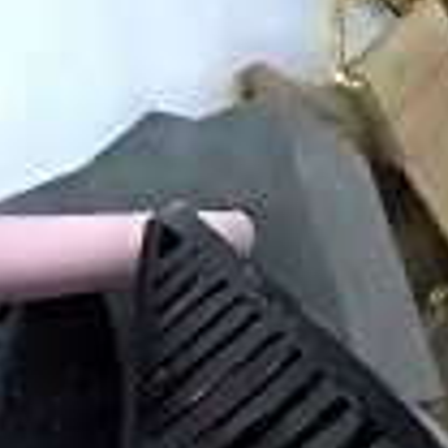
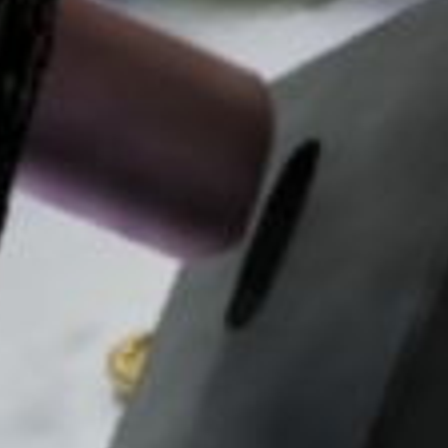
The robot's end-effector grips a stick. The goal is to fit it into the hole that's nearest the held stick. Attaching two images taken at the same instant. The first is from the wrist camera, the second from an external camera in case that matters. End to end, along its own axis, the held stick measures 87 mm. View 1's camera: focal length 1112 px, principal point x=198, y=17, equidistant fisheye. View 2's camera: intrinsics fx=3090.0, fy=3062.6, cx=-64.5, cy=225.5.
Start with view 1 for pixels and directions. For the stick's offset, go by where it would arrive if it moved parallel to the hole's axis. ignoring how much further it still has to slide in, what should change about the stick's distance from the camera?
make it farther

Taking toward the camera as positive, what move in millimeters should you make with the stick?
-2.4 mm

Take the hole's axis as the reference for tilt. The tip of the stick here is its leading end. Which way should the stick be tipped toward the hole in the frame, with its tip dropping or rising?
dropping

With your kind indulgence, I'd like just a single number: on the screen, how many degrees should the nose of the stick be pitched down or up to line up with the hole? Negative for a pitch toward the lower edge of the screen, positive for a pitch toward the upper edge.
-9°

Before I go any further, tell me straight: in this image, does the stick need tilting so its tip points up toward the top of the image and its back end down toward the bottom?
No
